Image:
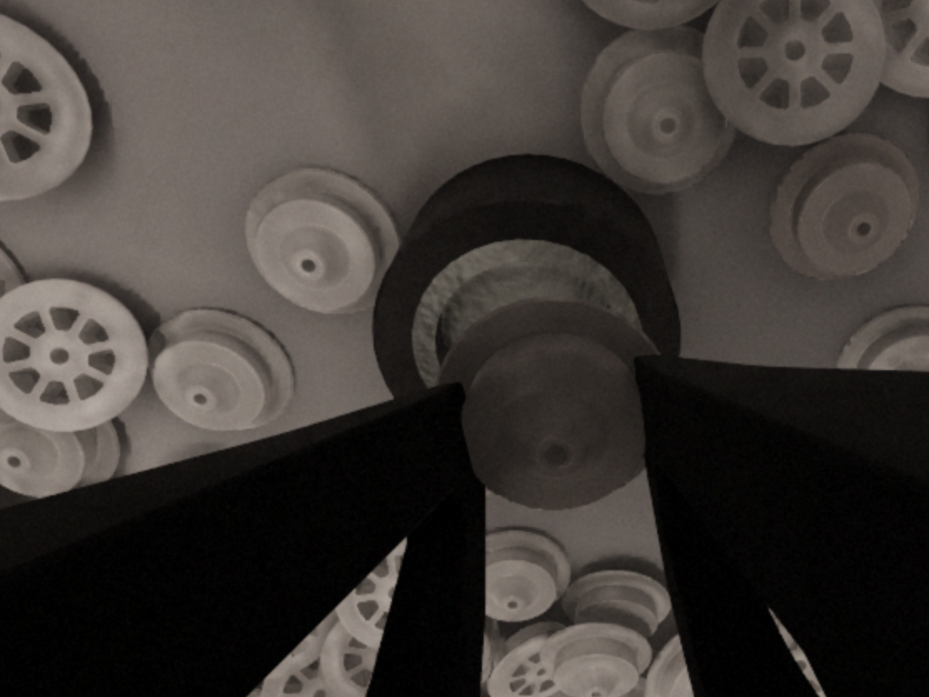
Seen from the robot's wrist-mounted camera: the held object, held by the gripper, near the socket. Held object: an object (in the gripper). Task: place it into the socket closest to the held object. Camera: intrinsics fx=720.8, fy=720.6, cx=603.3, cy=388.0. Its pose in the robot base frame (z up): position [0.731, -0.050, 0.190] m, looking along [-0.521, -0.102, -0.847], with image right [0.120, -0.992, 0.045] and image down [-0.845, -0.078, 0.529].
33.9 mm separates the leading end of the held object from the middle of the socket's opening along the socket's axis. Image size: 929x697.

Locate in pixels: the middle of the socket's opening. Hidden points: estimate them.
[528, 349]
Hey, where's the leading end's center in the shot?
[554, 404]
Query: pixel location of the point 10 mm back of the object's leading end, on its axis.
[555, 447]
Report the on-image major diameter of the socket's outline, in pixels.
186 px
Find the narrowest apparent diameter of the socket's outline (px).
161 px
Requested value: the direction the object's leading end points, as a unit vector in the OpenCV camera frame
[-0.07, -0.45, 0.89]
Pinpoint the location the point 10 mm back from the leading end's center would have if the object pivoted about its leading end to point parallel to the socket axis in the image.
[553, 454]
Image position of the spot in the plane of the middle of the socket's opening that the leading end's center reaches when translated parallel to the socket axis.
[557, 289]
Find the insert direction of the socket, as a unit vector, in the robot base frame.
[0.00, 0.00, -1.00]
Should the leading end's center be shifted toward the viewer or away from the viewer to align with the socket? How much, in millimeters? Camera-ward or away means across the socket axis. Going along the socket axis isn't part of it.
away, 11.3 mm
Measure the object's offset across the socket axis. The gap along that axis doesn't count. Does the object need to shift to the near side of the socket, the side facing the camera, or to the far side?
far
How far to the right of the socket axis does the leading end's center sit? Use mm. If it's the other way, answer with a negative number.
4.1
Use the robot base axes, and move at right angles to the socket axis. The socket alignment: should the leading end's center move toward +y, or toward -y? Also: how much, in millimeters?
+y, 3.8 mm
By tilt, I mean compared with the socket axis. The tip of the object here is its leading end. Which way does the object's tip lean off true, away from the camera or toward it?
Away
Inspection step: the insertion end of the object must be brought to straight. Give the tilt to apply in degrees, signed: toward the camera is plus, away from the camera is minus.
5°
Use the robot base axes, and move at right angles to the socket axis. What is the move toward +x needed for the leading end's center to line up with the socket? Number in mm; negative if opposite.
-11.4
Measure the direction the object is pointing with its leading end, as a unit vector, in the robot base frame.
[-0.09, 0.02, -1.00]
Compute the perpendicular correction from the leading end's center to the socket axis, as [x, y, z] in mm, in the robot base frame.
[-11.4, 3.8, 0.0]
